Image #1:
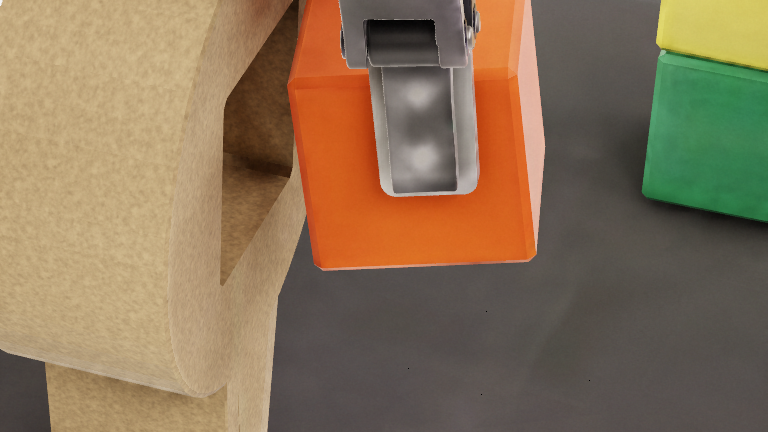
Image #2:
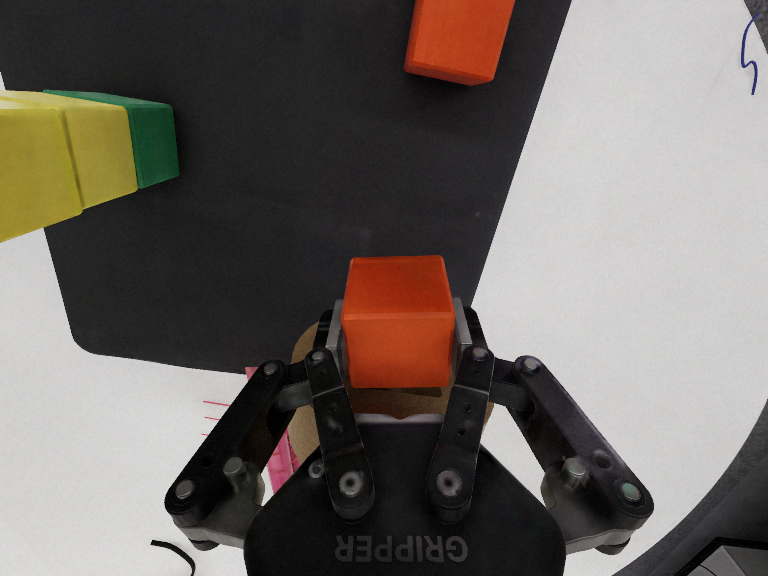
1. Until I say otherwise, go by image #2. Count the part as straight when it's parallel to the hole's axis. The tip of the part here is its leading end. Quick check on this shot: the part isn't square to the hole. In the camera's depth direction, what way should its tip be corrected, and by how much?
Toward the camera, 12°
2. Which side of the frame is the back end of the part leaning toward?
Left
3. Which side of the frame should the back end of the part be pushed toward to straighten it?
Right
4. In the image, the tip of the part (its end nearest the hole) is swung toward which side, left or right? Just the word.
right
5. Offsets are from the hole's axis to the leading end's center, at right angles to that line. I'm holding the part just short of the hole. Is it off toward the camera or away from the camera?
It's off toward the camera.
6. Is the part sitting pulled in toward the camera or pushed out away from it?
Pulled in toward the camera, 7.4 mm.
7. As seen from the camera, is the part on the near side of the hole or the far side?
near
